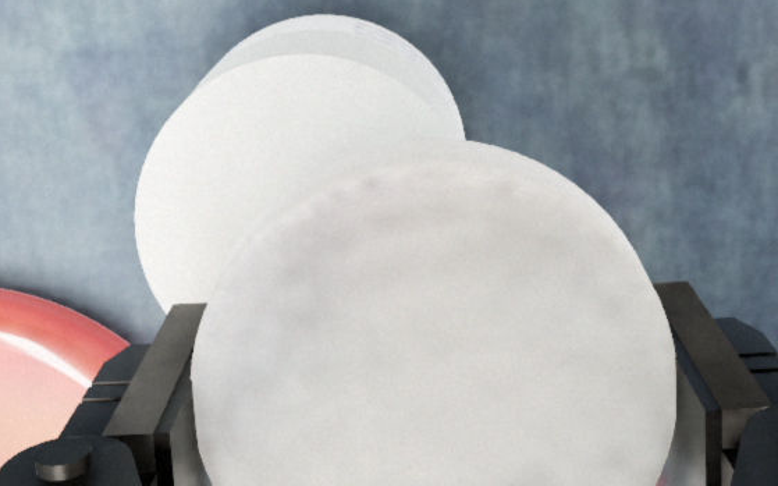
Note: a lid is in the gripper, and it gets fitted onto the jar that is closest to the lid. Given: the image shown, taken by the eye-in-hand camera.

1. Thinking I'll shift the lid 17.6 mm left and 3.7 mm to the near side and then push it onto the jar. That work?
Yes. It's already straight, so go ahead.

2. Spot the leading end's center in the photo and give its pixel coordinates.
(432, 358)

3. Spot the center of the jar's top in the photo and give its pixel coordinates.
(306, 223)

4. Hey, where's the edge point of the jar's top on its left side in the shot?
(133, 205)

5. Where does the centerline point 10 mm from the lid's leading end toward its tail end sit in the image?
(434, 399)

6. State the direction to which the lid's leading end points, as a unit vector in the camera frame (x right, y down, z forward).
[0.00, -0.18, 0.98]

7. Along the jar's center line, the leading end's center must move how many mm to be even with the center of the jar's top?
33.2 mm

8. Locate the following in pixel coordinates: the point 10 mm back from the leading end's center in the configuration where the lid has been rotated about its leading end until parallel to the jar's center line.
(434, 397)

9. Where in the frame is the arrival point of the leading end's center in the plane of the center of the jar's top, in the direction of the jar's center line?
(427, 261)
